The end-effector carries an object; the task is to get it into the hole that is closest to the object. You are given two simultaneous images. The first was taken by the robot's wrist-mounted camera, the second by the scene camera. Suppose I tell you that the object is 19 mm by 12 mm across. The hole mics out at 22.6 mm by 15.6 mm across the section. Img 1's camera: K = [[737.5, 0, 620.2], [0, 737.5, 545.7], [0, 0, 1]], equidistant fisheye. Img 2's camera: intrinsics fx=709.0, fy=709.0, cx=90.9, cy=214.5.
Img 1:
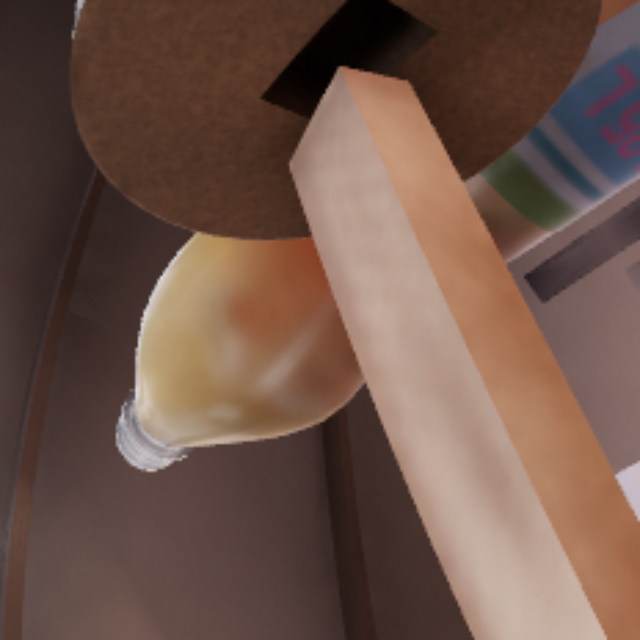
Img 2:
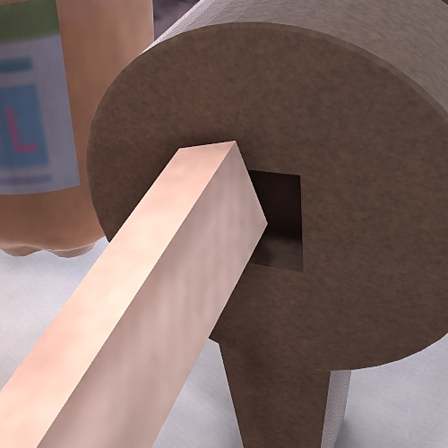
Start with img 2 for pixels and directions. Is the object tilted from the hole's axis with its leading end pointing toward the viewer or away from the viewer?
toward

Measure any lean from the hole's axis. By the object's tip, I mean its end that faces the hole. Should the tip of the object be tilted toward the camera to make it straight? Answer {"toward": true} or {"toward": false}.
{"toward": false}

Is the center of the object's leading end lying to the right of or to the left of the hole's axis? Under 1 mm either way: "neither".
left

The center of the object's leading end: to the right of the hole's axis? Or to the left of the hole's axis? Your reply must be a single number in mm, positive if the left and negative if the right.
10

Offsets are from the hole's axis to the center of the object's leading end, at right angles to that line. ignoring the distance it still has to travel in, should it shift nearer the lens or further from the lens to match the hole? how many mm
further from the lens, 4 mm

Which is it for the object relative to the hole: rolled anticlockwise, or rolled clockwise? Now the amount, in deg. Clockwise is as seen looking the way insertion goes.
anticlockwise, 14°

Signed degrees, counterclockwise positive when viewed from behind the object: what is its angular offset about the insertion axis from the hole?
+14

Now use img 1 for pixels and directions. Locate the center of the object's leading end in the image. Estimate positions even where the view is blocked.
(346, 122)

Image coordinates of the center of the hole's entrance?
(348, 62)

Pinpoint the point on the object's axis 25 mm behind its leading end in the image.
(392, 230)

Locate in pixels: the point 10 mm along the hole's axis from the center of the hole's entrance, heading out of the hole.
(362, 102)

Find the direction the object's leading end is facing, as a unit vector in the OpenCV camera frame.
[-0.44, -0.88, 0.18]

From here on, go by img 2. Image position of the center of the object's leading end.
(223, 186)

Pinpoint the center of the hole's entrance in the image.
(261, 220)

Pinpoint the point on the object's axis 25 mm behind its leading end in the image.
(171, 270)

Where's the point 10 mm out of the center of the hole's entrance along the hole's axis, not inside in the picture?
(244, 250)

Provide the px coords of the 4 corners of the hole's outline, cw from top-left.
(219, 166), (300, 175), (303, 272), (228, 259)

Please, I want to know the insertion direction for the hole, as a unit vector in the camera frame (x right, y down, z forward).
[0.49, -0.55, 0.68]

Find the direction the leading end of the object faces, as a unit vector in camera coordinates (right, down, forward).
[0.48, -0.60, 0.65]

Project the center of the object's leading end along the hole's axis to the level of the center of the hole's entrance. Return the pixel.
(227, 181)

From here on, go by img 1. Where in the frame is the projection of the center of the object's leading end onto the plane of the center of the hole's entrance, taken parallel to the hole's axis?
(344, 114)
